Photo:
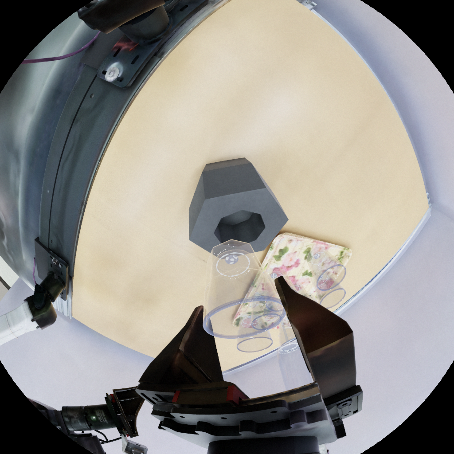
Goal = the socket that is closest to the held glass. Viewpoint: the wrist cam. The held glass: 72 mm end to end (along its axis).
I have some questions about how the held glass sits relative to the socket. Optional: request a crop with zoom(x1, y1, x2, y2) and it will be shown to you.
zoom(100, 150, 310, 360)
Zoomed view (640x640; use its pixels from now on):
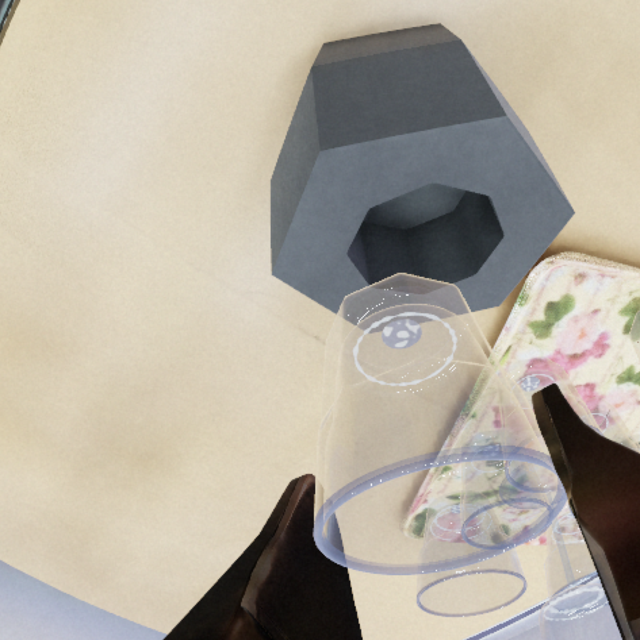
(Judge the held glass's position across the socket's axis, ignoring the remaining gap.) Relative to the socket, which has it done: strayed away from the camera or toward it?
away
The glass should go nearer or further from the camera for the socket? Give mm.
Nearer, 1.7 mm.
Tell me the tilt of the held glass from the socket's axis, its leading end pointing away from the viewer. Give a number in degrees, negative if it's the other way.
12
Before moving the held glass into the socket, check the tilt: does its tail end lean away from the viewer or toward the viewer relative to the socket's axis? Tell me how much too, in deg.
toward, 12 degrees
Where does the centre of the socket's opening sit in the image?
(427, 244)
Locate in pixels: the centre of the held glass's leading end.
(400, 329)
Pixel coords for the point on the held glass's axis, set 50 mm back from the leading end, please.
(429, 454)
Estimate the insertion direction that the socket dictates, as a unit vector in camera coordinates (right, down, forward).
[-0.16, -0.71, 0.69]
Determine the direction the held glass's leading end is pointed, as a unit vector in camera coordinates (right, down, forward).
[-0.13, -0.55, 0.82]
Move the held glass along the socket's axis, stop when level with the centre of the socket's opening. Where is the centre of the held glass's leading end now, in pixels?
(385, 258)
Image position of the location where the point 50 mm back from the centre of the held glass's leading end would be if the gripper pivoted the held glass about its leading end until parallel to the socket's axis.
(430, 470)
